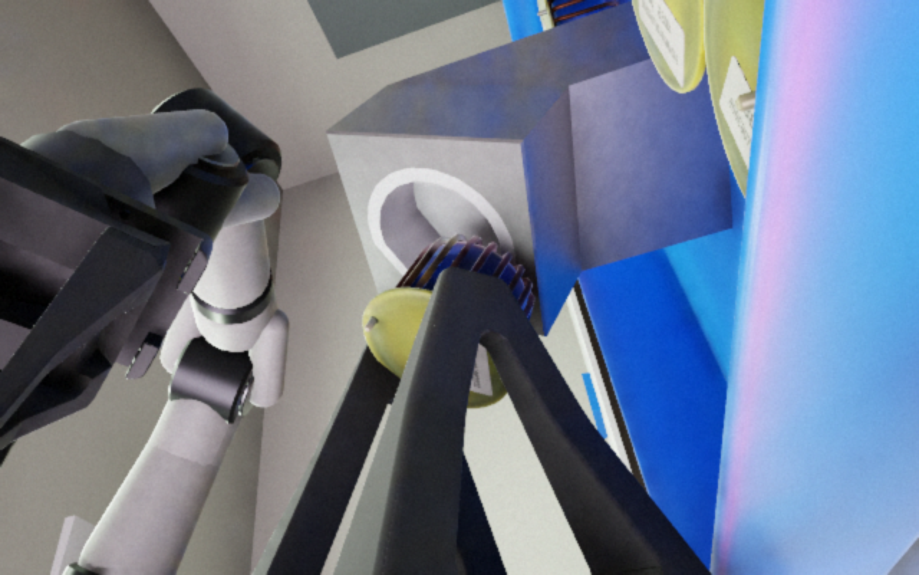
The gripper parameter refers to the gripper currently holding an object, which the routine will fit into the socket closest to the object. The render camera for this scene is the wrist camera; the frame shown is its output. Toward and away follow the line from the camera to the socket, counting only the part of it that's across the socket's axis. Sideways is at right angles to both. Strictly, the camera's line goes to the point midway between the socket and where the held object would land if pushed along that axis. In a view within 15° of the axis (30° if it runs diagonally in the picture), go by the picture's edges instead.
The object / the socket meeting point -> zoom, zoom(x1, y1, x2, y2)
zoom(290, 90, 650, 450)
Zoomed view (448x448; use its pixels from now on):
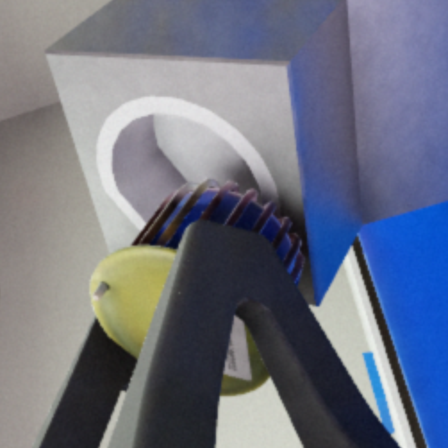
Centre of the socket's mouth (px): (184, 190)
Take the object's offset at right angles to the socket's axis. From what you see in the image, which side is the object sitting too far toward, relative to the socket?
The right
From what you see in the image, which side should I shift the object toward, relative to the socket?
The left
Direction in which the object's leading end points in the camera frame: [0.40, -0.63, 0.66]
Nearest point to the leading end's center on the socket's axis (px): (179, 196)
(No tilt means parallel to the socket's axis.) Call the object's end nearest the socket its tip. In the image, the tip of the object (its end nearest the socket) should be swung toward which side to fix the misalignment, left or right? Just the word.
right
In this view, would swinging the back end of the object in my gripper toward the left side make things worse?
No
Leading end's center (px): (235, 233)
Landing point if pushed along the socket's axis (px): (240, 227)
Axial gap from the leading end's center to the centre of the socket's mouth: 2.1 mm
